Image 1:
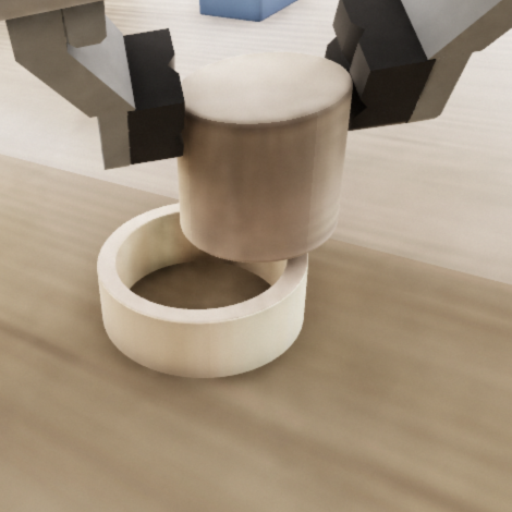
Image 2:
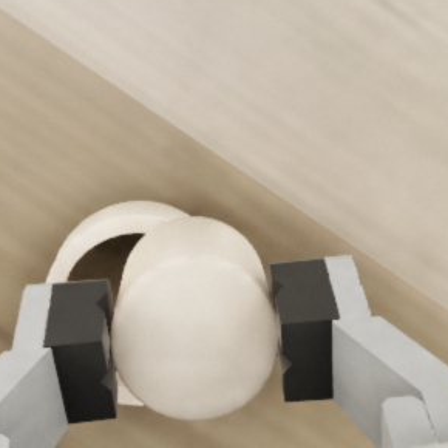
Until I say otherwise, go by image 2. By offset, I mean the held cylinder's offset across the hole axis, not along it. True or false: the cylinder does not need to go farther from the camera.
False
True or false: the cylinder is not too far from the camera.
True
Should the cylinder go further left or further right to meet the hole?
left
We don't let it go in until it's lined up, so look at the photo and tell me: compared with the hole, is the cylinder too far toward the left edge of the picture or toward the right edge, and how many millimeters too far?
Toward the right edge, 11 mm
